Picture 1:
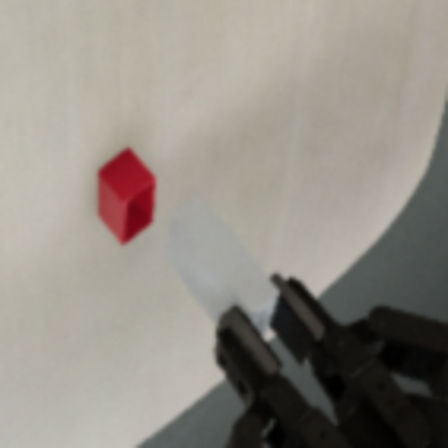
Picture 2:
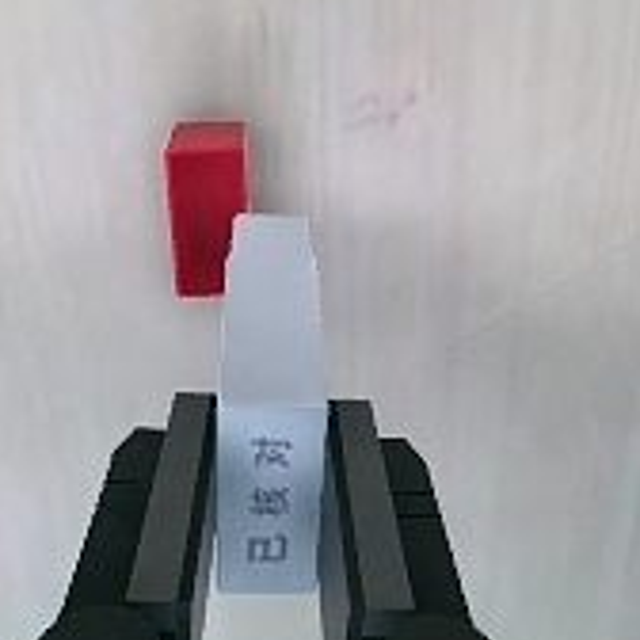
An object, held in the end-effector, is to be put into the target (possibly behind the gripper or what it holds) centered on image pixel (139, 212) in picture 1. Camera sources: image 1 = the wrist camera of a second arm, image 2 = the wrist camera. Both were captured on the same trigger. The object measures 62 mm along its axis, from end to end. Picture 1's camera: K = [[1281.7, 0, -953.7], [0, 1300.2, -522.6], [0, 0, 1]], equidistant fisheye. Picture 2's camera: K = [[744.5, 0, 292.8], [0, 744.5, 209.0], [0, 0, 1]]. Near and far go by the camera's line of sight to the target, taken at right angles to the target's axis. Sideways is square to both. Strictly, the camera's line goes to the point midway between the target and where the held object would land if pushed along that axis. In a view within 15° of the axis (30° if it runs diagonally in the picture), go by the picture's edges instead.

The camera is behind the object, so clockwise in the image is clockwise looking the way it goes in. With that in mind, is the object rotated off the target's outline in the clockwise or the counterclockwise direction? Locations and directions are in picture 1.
It's rotated off in the clockwise direction.
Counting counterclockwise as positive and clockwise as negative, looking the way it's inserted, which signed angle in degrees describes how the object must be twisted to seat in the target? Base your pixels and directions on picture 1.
3°
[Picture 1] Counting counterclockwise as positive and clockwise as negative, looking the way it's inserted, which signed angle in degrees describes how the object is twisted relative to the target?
-3°
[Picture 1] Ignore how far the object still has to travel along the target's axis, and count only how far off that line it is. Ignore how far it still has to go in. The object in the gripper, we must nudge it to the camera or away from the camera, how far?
To the camera, 12.7 mm.
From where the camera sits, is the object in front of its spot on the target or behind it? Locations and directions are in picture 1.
behind
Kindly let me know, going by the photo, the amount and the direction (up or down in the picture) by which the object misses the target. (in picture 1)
Up, 9.3 mm
